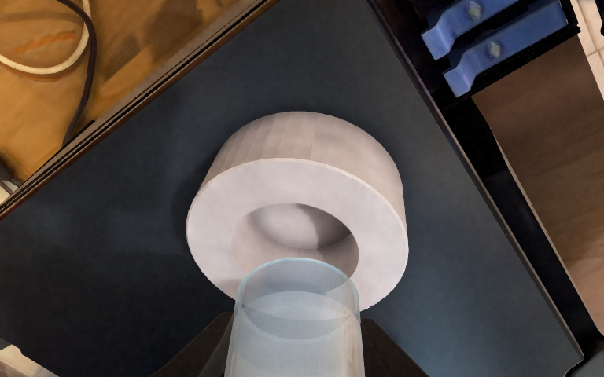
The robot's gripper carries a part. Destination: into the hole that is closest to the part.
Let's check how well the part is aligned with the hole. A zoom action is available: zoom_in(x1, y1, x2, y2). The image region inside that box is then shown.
zoom_in(200, 57, 520, 377)
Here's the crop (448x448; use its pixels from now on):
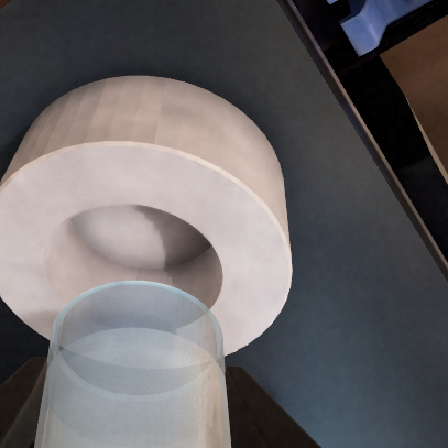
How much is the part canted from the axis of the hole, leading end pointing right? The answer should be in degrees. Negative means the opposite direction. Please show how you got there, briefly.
Leading end at (136, 343)
20 mm back along its center line: (133, 429)
If it were straight, that would be at (121, 434)
The difference has a component of 10.9 px right
At about 5.62 px/mm, that's 10.9 / 5.62 = 1.9 mm
Its tail end leans asin(1.9 / 20) = 5° that way, so its leading end points left
Final answer: -5
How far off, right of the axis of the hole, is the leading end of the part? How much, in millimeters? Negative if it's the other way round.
3.6
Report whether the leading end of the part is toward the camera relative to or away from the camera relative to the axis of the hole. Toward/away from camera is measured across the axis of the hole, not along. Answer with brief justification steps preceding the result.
Leading end at (136, 343), hole at (132, 273)
Gap along the axis ≈ 12.2 mm
Pushed straight in, it lands at (144, 299)
Its miss has a component of 22.9 px away from the camera
Scale that way ≈ 3.16 px/mm
Offset = 22.9 / 3.16 = 7.2 mm
Final answer: away
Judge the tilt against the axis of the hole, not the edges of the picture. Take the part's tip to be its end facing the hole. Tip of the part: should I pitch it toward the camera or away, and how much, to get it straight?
Toward, 5°
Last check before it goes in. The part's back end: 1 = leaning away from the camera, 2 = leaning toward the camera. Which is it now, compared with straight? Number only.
2
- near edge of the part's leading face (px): (148, 279)
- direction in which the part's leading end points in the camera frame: [0.02, -0.54, 0.84]
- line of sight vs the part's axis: 48°
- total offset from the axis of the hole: 8.1 mm
